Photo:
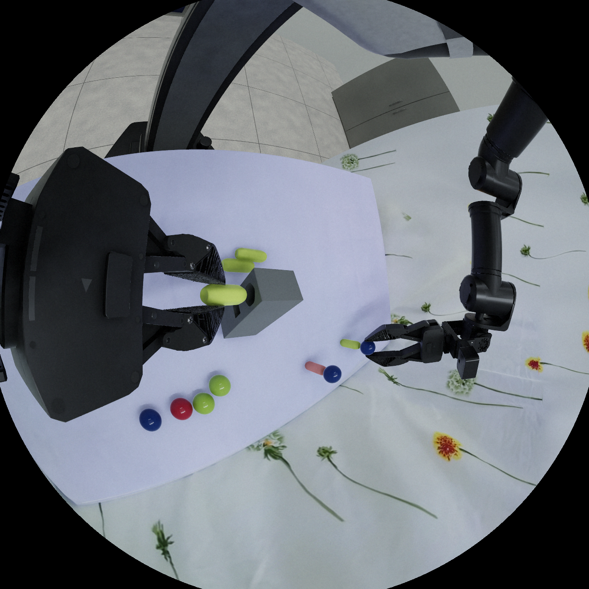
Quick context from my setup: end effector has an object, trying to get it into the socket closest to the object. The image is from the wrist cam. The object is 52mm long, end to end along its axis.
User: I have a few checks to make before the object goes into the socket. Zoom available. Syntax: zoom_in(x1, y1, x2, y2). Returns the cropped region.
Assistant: zoom_in(170, 250, 270, 350)
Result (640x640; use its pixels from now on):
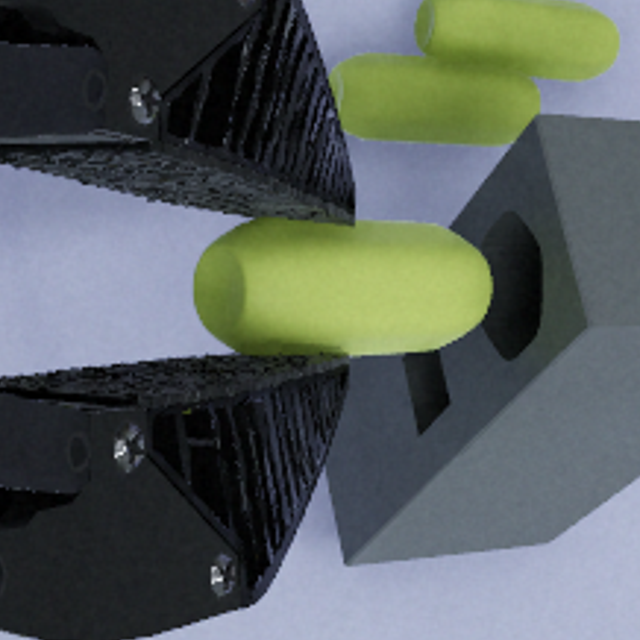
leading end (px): (463, 286)
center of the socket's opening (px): (508, 285)
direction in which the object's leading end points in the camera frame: [0.46, 0.00, 0.89]
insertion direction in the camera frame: [0.77, 0.00, 0.64]
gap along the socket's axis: 9 mm
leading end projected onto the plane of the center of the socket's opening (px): (508, 286)
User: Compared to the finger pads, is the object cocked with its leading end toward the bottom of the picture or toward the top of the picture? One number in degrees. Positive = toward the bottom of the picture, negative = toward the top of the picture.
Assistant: -2.5
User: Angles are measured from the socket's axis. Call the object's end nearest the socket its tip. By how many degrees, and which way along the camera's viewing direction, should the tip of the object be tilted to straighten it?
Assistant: 22.8° toward the camera
